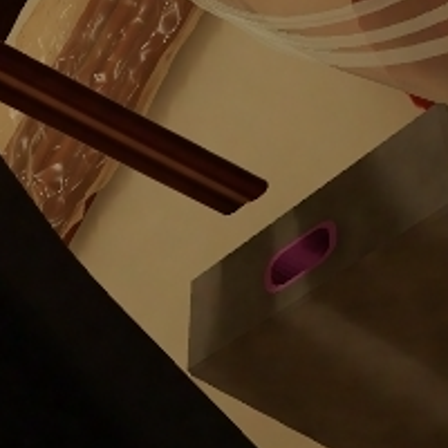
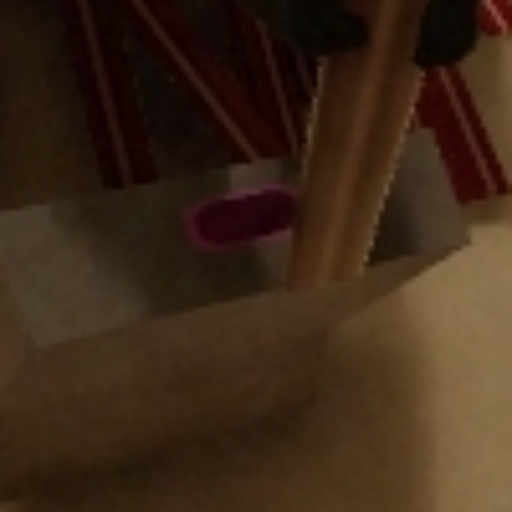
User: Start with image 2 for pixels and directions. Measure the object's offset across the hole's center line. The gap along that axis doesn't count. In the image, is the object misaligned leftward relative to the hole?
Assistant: No
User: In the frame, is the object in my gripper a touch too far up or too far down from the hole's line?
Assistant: down
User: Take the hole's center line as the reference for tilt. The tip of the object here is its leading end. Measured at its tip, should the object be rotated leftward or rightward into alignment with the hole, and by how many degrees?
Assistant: Leftward, 9°
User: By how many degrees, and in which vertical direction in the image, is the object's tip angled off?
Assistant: 6° down
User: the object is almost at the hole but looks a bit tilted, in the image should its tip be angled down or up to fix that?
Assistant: its tip should be angled up.
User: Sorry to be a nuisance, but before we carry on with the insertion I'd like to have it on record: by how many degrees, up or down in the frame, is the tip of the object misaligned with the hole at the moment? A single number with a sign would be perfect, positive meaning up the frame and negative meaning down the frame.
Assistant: -6°
